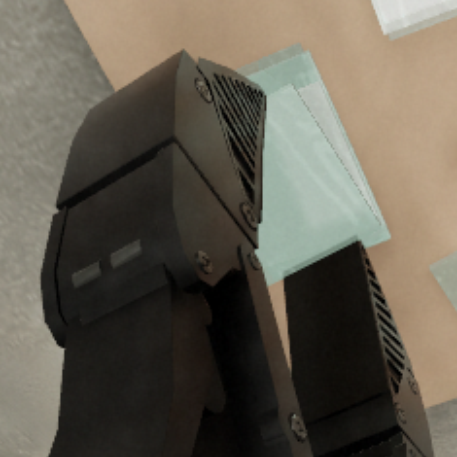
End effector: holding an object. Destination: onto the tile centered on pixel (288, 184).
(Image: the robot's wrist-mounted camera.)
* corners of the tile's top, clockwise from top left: (187, 137), (320, 82), (383, 227), (261, 270)
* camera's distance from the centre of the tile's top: 19.2 cm
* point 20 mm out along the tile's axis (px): (287, 216)
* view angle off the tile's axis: 28 deg
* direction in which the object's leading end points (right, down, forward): [-0.02, -0.38, 0.93]
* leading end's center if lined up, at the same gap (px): (287, 207)
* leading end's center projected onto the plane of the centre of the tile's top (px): (276, 170)
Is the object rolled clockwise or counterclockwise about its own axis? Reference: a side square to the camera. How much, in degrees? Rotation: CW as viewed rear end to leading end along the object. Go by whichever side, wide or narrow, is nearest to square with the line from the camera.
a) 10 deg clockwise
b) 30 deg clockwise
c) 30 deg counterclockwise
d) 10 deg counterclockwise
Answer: c
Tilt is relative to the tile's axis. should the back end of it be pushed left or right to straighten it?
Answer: left
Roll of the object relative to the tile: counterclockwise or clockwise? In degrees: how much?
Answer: counterclockwise, 7 deg
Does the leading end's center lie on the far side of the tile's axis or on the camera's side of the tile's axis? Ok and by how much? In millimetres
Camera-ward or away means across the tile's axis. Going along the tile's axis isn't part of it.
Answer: camera's side, 4.6 mm
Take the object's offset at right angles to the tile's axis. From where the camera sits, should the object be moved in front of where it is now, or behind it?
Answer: behind
